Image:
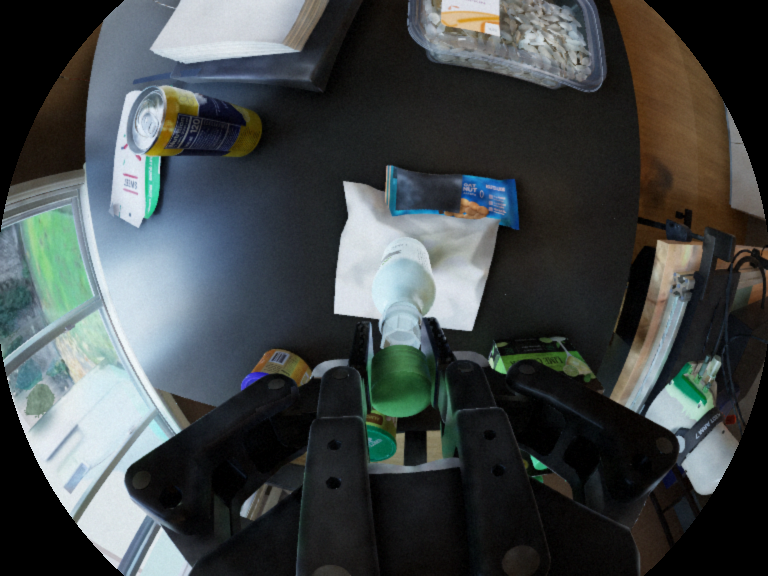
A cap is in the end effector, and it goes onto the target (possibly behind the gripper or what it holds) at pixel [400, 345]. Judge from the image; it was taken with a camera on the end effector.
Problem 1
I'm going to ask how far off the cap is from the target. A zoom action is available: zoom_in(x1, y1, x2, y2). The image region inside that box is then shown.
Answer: zoom_in(340, 300, 480, 440)
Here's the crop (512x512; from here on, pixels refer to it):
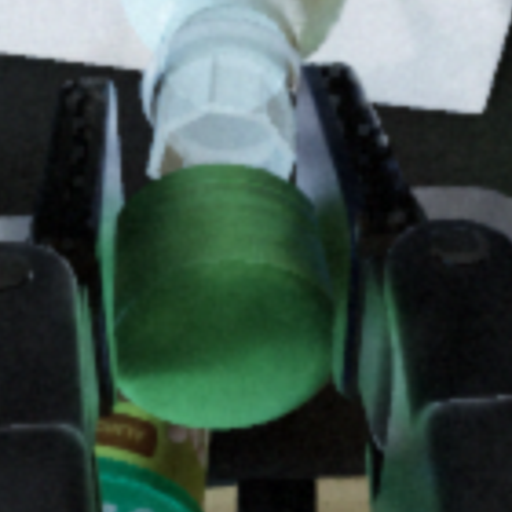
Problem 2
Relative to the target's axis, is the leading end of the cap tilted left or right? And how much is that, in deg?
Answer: 5.5 degrees left
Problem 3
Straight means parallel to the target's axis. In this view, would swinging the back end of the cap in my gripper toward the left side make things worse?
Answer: No
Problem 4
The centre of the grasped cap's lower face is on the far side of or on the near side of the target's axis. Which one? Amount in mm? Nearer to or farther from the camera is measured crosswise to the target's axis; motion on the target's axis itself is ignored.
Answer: 4.0 mm to the near side
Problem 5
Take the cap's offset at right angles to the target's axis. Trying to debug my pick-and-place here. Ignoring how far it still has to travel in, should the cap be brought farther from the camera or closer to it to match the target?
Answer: Farther
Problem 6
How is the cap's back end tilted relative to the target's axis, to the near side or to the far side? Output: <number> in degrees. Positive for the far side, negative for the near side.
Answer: -1.4
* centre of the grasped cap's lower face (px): (216, 253)
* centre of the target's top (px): (220, 165)
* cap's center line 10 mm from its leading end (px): (221, 309)
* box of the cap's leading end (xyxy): [105, 161, 326, 332]
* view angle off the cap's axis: 38.9 degrees
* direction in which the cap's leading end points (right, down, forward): [0.00, -0.36, 0.93]
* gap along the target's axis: 23.8 mm
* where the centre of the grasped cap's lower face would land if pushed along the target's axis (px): (224, 142)
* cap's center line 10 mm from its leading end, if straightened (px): (212, 311)
